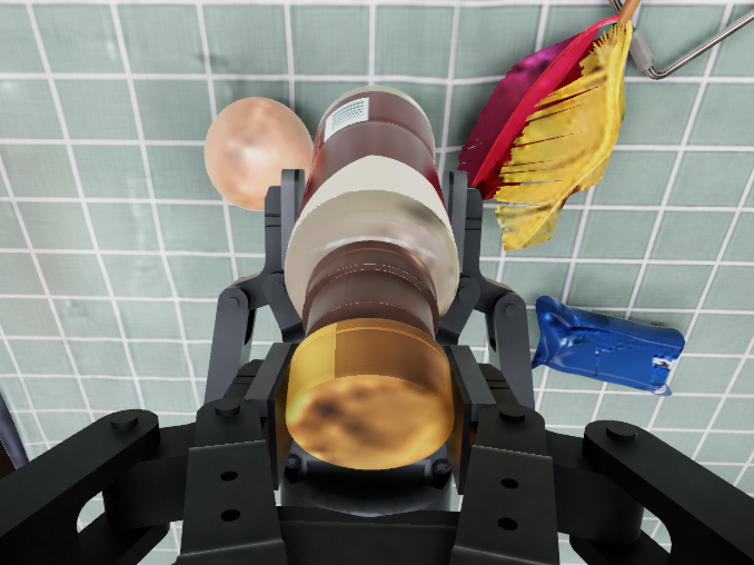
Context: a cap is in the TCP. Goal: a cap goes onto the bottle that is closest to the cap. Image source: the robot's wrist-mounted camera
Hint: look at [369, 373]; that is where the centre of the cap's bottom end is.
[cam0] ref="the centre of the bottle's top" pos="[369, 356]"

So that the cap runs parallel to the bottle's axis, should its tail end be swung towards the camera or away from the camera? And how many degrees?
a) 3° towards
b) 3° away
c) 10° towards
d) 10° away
c

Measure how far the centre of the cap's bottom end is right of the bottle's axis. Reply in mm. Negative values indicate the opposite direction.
0.1

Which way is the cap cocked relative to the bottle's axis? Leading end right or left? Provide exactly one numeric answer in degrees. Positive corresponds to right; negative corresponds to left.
0

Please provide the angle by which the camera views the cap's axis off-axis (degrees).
50°

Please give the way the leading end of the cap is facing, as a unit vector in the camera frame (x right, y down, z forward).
[0.04, -0.70, 0.71]

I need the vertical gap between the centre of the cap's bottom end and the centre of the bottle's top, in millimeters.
6.1 mm

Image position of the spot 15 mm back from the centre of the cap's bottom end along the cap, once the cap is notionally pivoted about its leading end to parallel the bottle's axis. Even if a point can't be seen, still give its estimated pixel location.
[369, 416]

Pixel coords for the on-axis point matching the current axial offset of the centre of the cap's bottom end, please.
[369, 372]

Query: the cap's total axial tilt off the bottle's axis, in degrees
10°
